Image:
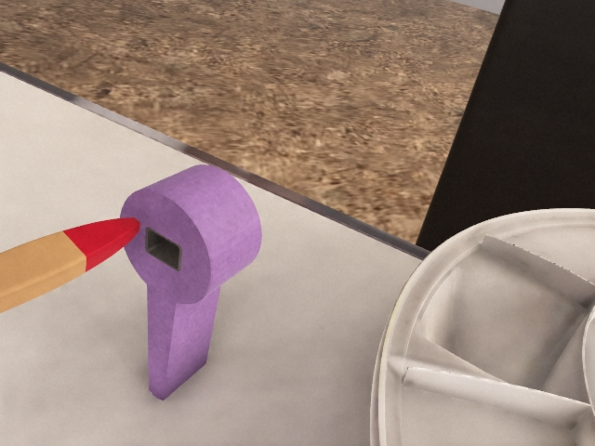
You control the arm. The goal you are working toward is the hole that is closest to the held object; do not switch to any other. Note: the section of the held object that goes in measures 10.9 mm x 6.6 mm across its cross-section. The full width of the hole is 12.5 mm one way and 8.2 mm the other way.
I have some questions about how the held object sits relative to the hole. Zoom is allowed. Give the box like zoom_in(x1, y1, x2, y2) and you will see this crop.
zoom_in(0, 100, 220, 320)
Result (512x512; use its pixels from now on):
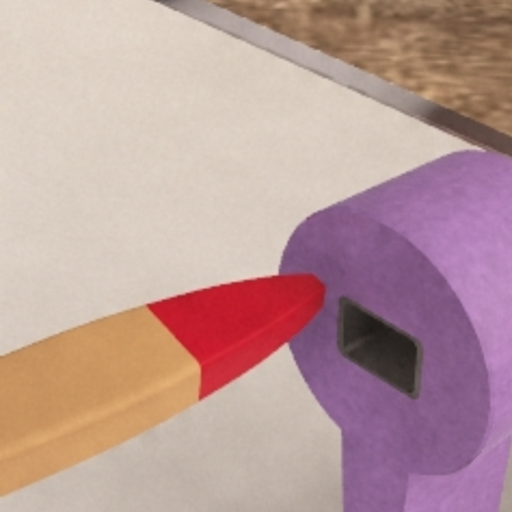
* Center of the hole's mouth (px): [379, 347]
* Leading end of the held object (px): [317, 290]
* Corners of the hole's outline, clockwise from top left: [344, 299], [417, 343], [413, 395], [342, 351]
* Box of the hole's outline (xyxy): [342, 299, 417, 395]
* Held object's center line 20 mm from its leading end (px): [169, 353]
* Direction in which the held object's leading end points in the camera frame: [0.63, -0.35, 0.69]
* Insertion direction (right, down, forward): [0.53, -0.38, 0.76]
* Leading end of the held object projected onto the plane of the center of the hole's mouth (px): [338, 280]
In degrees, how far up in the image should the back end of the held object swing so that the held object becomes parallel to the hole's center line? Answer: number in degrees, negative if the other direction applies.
-3
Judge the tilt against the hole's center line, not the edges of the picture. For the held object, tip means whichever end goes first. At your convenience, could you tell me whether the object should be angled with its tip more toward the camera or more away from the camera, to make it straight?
Away
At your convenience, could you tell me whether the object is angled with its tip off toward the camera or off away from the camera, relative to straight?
Toward
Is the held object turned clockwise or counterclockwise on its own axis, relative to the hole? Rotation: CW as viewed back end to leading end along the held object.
Clockwise
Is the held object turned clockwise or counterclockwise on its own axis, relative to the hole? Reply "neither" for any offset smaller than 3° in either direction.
Clockwise
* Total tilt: 7°
